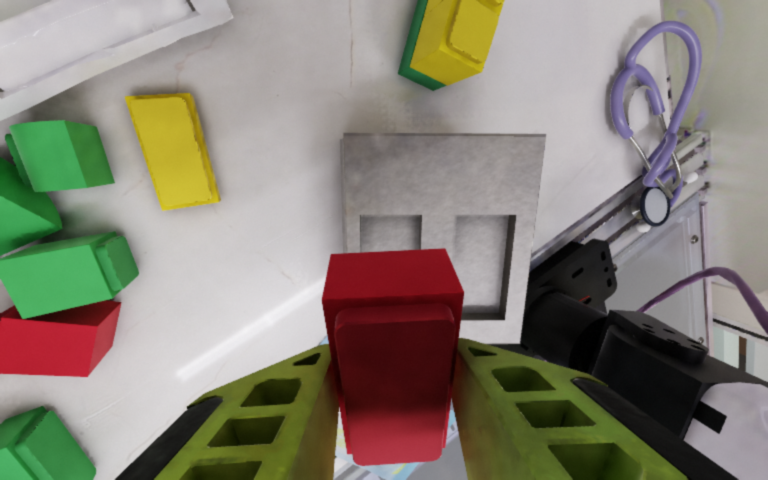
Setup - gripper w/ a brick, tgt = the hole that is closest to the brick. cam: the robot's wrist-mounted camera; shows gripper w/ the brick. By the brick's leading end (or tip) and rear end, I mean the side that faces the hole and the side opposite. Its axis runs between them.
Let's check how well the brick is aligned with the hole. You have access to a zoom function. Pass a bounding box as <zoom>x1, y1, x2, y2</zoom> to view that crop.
<zoom>240, 10, 700, 470</zoom>
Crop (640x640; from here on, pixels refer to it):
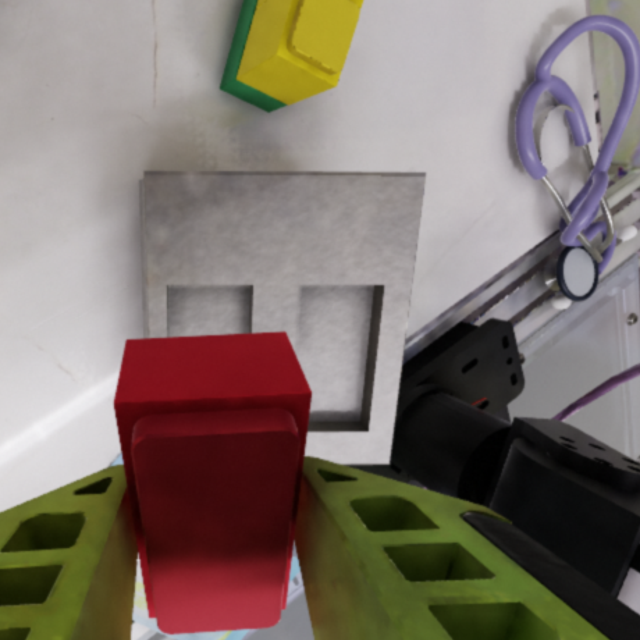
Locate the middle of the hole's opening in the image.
(209, 362)
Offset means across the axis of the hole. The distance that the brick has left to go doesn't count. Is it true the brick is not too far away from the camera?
Yes
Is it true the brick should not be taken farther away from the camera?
No
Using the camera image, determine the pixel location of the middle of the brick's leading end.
(209, 452)
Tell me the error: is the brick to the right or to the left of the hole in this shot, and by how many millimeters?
To the left, 2.4 millimeters
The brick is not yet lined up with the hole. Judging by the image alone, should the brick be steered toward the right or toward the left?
Toward the right
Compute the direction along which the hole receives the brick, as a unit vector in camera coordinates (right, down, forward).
[-0.02, -0.25, 0.97]
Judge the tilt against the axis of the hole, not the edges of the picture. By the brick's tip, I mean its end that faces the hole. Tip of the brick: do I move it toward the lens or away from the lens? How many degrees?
Away from the lens, 15°
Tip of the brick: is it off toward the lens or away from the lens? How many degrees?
Toward the lens, 15°
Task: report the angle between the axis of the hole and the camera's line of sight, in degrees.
20
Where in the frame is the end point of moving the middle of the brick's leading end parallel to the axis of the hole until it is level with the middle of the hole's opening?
(201, 341)
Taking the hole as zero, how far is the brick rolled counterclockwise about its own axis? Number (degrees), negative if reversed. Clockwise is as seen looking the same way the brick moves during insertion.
2
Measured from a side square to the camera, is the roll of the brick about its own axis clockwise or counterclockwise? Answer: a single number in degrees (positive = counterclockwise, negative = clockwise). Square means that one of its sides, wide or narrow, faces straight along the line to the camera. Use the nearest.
-2
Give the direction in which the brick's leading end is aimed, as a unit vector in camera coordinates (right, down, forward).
[-0.05, -0.49, 0.87]
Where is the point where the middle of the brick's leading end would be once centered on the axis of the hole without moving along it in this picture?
(223, 487)
